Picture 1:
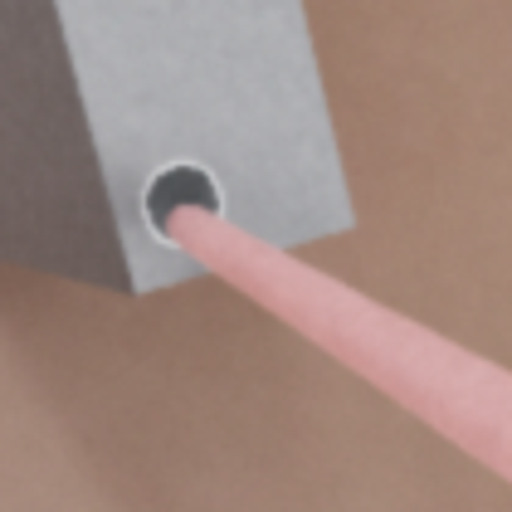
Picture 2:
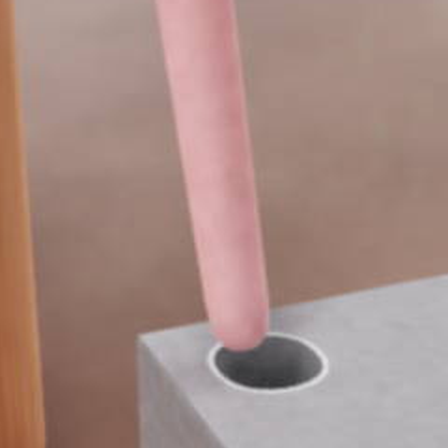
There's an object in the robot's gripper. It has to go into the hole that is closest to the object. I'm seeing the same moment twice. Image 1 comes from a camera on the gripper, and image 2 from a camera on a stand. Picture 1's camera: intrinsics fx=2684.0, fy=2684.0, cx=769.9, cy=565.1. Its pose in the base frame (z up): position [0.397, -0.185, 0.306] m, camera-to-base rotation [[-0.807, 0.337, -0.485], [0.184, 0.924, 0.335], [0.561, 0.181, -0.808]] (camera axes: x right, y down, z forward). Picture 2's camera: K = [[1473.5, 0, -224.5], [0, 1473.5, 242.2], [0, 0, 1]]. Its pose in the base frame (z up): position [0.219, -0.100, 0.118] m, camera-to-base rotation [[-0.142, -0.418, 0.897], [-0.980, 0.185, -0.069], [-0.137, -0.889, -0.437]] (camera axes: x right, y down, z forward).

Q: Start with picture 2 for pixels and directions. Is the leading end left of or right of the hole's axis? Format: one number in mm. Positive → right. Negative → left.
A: -2

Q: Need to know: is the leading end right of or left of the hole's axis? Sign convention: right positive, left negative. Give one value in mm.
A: -2

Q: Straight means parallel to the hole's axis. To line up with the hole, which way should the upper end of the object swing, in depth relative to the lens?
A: Toward the lens

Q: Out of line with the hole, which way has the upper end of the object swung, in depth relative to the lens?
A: Away from the lens

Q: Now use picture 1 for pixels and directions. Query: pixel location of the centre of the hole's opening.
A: (183, 204)

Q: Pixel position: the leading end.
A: (181, 221)

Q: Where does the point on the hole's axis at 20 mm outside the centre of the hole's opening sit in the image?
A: (268, 220)

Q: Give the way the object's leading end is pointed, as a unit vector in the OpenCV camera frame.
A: [-0.48, -0.29, 0.83]

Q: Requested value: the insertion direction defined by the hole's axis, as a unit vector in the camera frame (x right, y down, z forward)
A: [-0.56, -0.18, 0.81]

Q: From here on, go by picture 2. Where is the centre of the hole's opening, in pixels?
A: (267, 361)

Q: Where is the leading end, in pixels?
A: (243, 348)

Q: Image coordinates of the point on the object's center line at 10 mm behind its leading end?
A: (225, 220)

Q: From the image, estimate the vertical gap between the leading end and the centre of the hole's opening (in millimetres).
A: 1

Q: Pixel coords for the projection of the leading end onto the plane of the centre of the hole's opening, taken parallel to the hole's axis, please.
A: (243, 359)

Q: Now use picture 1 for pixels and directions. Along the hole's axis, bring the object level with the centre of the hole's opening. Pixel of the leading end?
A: (177, 221)
